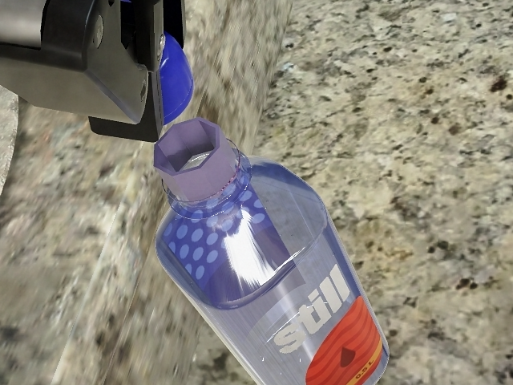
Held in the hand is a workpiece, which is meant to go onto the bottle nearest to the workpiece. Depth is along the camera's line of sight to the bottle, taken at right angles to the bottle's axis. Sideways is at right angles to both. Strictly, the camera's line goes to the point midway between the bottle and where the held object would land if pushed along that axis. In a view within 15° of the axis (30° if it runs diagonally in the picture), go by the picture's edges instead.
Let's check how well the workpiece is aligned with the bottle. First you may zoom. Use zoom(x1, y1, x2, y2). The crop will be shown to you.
zoom(70, 20, 270, 220)
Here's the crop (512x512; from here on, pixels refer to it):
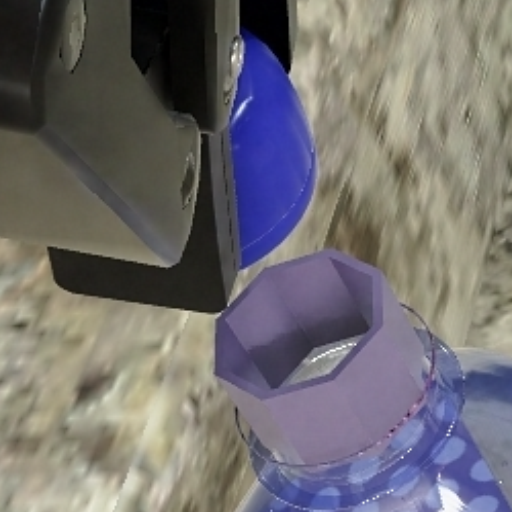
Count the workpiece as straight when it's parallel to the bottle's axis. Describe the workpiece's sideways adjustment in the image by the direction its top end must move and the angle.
Left, 4°
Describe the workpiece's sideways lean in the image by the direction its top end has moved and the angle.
Right, 4°
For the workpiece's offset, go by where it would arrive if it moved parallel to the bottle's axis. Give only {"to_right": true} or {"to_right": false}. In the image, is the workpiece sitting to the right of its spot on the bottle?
{"to_right": false}
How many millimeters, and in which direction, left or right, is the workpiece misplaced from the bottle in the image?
1.3 mm, left
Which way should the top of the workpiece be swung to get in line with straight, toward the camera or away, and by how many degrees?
Away from the camera, 11°
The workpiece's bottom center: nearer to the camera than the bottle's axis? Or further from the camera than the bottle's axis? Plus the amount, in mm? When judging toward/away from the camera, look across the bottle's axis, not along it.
7.2 mm further
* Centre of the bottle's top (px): (297, 321)
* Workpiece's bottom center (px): (204, 192)
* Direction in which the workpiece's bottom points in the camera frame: [0.18, 0.50, 0.84]
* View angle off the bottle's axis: 48°
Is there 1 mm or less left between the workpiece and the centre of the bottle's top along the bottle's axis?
No
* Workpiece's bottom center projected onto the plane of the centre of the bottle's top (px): (271, 297)
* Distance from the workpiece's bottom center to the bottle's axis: 7.3 mm
